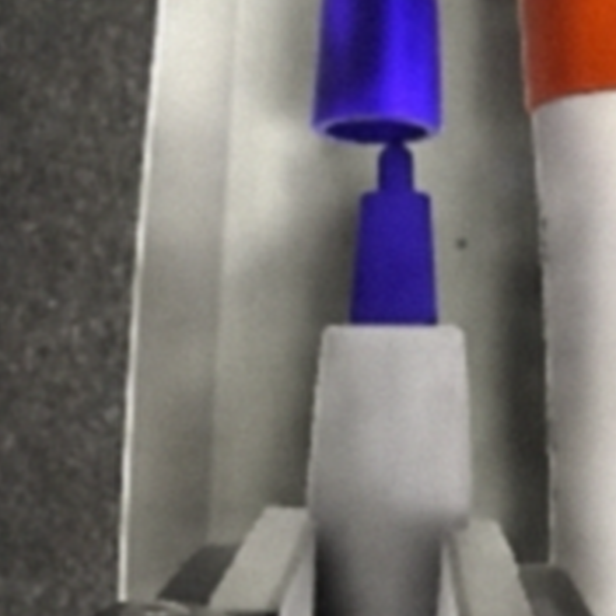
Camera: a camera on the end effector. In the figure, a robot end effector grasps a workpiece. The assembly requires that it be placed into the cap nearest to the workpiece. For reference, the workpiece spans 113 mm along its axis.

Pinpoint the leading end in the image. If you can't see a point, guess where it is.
[396, 137]

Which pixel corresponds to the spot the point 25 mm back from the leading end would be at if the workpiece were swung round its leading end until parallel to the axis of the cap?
[389, 354]

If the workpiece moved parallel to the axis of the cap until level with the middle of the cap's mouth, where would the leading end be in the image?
[396, 133]

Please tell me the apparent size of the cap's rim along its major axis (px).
102 px

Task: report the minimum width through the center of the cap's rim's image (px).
23 px

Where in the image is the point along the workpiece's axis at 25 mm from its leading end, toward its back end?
[393, 354]

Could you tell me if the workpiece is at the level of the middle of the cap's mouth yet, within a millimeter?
Yes

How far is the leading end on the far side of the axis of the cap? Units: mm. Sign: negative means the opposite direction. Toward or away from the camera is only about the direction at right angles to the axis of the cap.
+0.4

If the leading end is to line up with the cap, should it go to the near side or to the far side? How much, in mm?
Near side, 0.4 mm

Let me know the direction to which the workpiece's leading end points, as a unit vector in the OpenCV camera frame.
[0.03, -0.95, 0.32]

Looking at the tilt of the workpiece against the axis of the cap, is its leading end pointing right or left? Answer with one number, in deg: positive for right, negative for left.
-1

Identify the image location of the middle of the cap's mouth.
[376, 132]

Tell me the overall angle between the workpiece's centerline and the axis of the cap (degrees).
2°
